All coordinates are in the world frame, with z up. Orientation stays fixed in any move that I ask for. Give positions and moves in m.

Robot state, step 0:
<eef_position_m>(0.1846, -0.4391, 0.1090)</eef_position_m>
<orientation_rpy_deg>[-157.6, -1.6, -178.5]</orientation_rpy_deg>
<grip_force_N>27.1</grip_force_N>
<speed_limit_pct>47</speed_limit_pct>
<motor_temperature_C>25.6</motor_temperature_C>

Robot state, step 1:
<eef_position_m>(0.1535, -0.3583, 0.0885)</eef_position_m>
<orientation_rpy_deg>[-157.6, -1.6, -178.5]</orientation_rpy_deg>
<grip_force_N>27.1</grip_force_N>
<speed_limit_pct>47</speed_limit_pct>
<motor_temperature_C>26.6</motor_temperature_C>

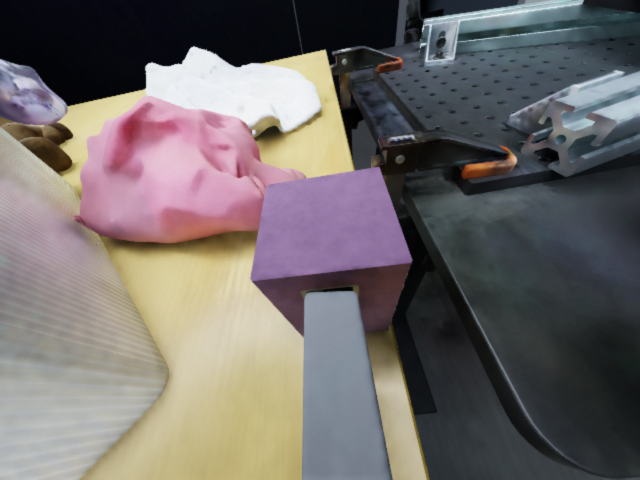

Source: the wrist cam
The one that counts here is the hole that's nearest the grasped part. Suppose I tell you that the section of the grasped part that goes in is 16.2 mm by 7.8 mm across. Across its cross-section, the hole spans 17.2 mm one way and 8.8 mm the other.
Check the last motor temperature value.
26.6 C
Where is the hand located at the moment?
(0.1535, -0.3583, 0.0885)
